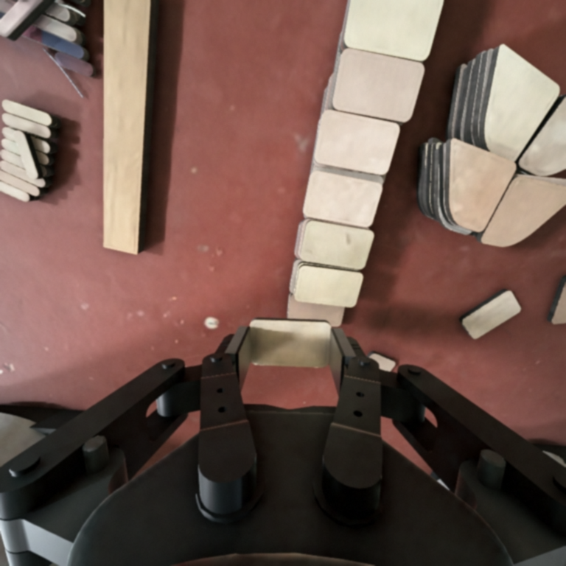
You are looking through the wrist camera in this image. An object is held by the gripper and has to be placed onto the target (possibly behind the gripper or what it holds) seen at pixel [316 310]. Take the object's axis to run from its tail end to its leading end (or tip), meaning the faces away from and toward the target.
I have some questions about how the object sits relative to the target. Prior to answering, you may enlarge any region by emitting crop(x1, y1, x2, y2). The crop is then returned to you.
crop(170, 200, 410, 440)
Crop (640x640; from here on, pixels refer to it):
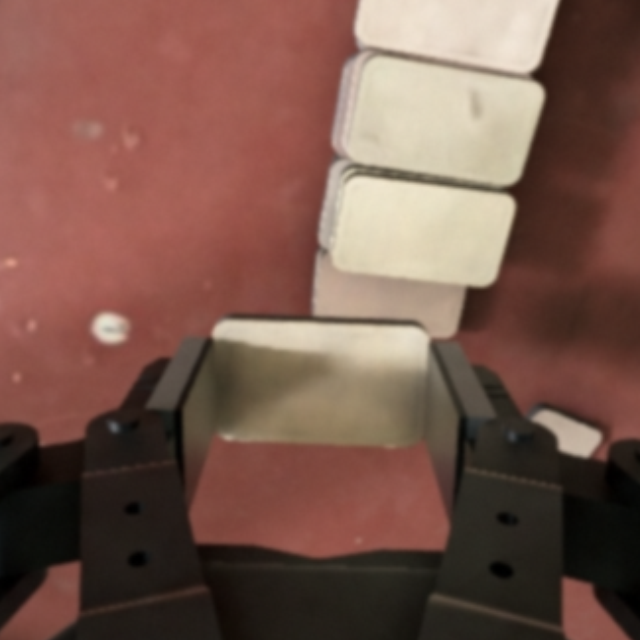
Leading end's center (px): (319, 375)
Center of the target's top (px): (390, 295)
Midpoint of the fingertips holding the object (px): (319, 388)
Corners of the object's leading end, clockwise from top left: (215, 312), (429, 320), (421, 437), (215, 429)
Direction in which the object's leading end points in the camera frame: [0.03, -0.19, 0.98]
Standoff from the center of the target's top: 63.0 mm
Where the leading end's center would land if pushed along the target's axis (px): (308, 258)

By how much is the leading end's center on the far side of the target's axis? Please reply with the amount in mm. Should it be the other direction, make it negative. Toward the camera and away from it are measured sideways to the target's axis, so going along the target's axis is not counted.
-19.3

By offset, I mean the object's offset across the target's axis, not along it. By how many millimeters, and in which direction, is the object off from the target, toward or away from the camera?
19.3 mm toward the camera

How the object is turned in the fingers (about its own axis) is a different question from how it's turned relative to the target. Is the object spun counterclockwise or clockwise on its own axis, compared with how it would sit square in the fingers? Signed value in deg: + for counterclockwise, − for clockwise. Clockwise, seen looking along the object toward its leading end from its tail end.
-0.9

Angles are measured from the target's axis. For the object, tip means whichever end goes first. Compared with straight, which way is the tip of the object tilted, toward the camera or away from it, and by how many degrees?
Away from the camera, 11.4°

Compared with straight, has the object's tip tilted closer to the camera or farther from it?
Farther from the camera.

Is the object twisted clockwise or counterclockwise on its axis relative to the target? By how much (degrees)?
Counterclockwise, 4.7°
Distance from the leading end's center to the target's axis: 30.0 mm
